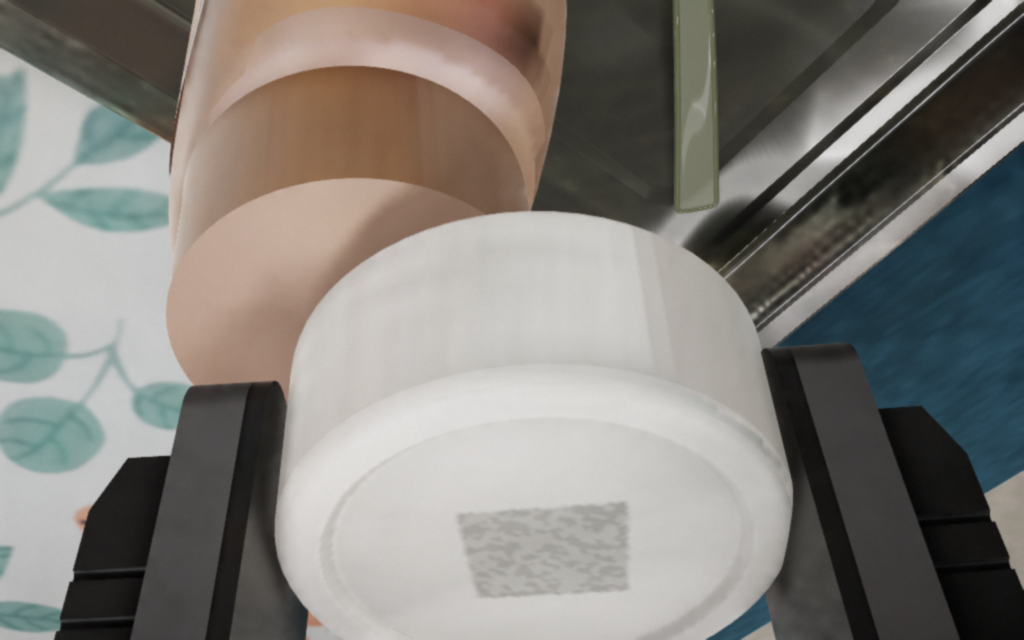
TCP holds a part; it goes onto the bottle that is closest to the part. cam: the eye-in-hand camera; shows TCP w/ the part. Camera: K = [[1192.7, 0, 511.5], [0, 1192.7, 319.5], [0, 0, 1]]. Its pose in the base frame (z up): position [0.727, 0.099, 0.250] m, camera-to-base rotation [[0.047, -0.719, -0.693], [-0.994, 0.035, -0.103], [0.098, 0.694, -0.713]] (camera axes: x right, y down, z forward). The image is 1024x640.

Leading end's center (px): (527, 390)
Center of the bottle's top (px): (360, 329)
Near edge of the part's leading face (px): (526, 207)
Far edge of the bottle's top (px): (377, 451)
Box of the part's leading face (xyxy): [291, 208, 760, 528]
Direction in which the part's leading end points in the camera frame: [-0.04, -0.70, 0.72]
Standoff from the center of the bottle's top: 12.9 mm
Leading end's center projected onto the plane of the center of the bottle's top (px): (512, 291)
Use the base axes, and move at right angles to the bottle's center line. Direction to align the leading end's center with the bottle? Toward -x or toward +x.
-x
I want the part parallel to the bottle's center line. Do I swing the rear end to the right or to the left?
Right
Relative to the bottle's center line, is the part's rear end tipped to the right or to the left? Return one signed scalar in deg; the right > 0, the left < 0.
-4
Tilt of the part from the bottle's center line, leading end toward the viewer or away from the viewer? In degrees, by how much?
0°
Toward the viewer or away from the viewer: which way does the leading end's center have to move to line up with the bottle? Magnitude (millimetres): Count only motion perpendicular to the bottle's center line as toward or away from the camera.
3.5 mm away
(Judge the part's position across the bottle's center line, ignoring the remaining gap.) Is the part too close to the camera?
Yes.
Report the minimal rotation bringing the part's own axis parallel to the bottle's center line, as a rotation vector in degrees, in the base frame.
[4, 0, 0]
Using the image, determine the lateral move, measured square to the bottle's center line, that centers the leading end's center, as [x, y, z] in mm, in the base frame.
[-4.4, 14.8, 0.0]
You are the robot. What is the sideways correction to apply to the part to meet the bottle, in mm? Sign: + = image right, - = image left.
-15.0 mm
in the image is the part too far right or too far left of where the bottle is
too far right
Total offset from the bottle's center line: 15.4 mm
